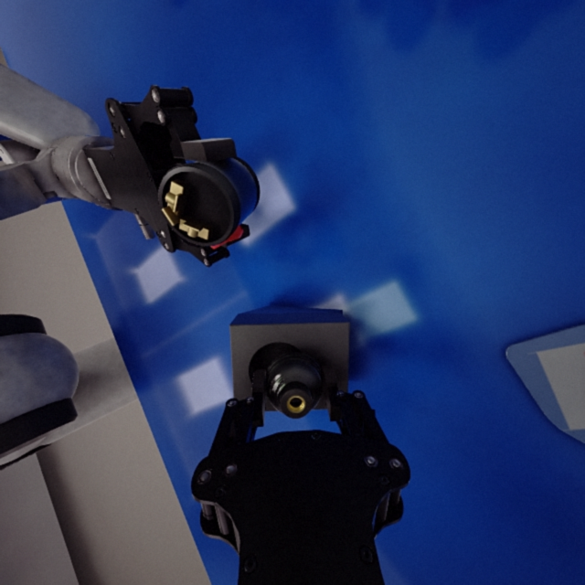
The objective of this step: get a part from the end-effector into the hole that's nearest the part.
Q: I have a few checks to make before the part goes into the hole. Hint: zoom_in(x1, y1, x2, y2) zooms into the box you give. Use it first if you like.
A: zoom_in(210, 270, 390, 450)
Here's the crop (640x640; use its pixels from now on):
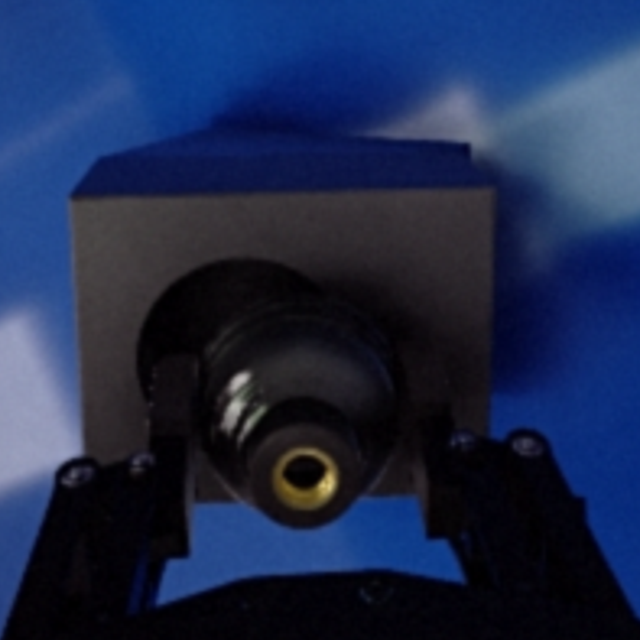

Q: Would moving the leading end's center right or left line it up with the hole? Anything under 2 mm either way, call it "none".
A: Left

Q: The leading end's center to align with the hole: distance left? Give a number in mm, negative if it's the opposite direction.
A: 10.9

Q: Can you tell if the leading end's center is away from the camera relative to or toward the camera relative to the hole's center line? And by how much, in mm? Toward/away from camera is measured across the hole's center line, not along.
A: Away, 4.5 mm

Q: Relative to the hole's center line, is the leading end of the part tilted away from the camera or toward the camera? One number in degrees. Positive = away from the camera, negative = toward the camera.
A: 2

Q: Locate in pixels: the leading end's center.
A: (297, 388)

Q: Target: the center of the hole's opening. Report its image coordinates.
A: (243, 359)

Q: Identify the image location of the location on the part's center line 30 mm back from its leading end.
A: (304, 474)

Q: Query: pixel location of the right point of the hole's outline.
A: (350, 355)

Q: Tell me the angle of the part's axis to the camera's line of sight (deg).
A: 27°

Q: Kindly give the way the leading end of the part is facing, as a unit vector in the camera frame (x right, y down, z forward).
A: [-0.04, -0.12, 0.99]

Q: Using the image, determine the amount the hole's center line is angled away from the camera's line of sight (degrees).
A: 27°

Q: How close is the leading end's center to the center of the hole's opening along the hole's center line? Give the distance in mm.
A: 4.2 mm

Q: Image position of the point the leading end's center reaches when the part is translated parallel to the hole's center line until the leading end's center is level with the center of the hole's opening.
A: (296, 378)
